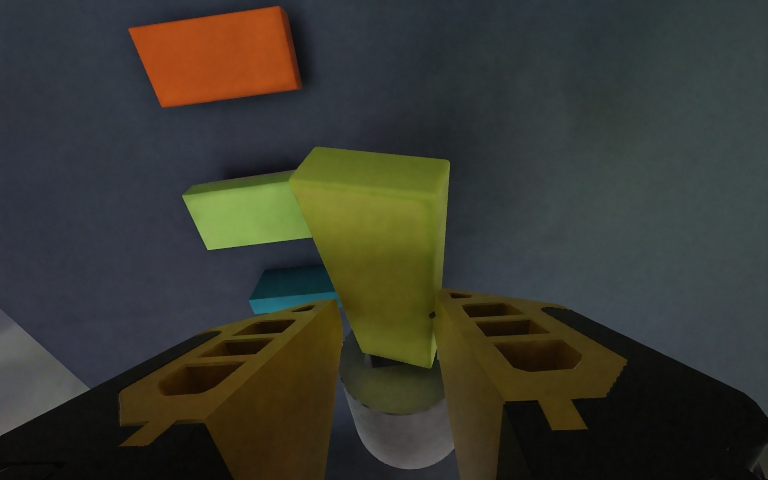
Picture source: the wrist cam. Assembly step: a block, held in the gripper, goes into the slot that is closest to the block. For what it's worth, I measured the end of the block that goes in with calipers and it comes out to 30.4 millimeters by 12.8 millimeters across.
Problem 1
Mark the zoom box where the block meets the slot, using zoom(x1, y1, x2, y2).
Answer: zoom(190, 50, 620, 480)
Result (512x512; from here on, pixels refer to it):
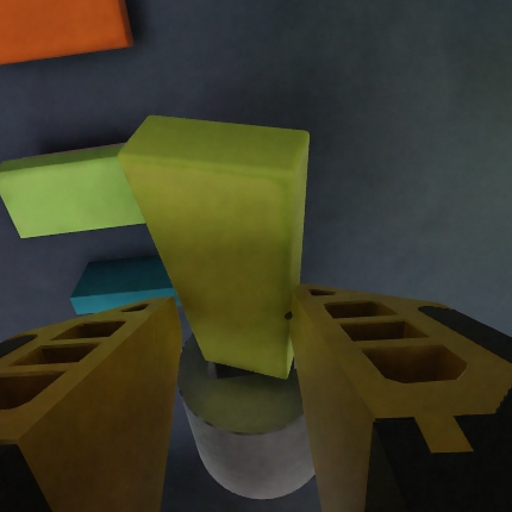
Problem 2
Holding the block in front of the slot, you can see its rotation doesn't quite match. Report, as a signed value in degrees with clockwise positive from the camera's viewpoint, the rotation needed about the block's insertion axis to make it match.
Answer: -20.3 degrees
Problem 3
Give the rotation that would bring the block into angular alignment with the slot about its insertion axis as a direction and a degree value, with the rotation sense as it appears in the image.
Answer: anticlockwise 20.3 deg
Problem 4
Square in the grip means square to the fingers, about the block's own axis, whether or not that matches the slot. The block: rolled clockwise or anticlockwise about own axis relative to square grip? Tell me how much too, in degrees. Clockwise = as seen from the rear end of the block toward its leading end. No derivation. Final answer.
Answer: 18.8 degrees clockwise
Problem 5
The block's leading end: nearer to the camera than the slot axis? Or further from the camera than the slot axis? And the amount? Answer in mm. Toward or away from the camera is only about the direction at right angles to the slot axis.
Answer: 4 mm nearer
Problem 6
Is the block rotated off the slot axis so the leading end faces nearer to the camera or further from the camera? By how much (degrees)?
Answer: 18.9 degrees further
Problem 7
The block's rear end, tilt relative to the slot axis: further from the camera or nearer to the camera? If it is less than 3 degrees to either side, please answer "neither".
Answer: nearer
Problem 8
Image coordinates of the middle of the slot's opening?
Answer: [251, 358]
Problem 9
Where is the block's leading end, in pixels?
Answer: [249, 354]
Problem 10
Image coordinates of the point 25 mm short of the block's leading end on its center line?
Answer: [244, 323]
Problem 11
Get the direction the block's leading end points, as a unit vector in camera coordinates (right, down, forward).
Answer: [0.11, 0.64, 0.76]
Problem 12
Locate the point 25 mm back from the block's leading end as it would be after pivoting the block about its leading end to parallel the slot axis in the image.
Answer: [242, 302]
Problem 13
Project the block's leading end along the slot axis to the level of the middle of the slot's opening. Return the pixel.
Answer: [251, 368]
